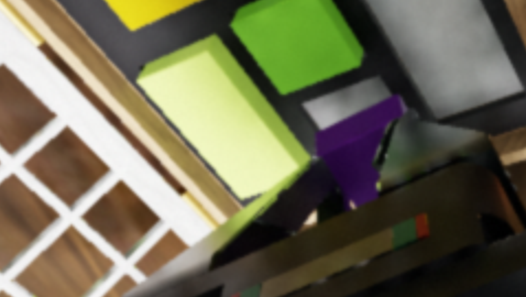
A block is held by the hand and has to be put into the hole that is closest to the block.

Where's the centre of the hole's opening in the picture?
x=359, y=124
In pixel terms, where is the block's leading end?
x=377, y=143
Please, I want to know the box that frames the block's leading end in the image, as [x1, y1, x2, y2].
[313, 91, 437, 189]
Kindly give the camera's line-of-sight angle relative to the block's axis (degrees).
40.6°
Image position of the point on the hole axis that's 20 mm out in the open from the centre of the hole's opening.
x=352, y=168
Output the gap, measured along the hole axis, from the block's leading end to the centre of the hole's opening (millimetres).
14.8 mm
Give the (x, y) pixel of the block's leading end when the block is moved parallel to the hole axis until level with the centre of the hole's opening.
x=381, y=111
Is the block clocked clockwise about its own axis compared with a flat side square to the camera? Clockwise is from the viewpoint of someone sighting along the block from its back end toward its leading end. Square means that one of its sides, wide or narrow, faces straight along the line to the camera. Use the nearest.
no
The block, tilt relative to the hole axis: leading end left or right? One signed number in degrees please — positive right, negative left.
-10.7
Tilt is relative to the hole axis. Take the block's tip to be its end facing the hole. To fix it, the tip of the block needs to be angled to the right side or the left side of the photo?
It needs to be angled to the right side.
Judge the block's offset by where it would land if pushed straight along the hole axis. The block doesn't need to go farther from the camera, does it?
Yes, it does.
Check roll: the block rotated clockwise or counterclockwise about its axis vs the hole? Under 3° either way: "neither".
neither
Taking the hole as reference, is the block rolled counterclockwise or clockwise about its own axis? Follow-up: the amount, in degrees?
clockwise, 0.4°
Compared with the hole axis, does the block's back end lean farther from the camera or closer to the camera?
closer
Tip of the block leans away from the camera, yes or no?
Yes
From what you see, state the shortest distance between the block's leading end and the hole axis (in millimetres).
9.1 mm
